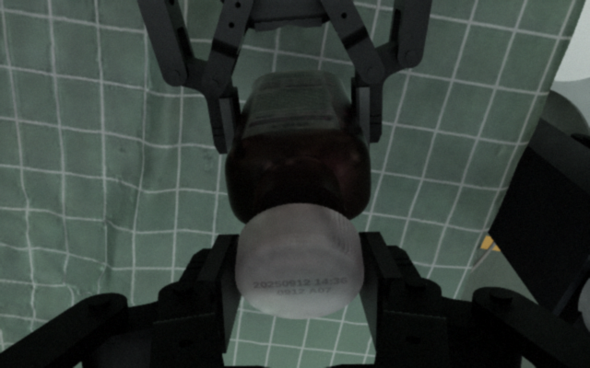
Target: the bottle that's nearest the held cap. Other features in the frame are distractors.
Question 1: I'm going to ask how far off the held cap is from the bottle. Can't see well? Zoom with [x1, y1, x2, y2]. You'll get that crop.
[190, 150, 370, 330]
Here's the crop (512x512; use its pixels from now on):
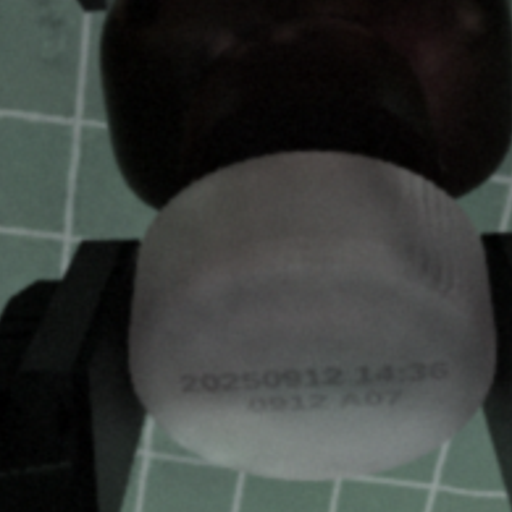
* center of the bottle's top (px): [310, 214]
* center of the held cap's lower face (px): [311, 275]
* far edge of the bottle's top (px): [312, 327]
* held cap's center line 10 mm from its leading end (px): [312, 341]
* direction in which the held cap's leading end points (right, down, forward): [-0.01, -0.65, 0.76]
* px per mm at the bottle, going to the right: 8.0
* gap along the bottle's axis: 9.3 mm
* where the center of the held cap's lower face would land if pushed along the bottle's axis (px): [310, 233]
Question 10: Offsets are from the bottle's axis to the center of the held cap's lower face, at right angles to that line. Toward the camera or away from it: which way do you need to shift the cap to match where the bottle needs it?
Toward
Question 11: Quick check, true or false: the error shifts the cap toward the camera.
False
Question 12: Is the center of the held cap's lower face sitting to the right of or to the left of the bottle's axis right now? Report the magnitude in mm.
left, 0.1 mm
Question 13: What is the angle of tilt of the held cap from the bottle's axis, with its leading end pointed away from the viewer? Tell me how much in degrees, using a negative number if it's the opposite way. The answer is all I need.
-14
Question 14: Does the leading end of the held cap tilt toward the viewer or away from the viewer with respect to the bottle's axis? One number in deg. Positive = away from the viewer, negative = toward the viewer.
-14
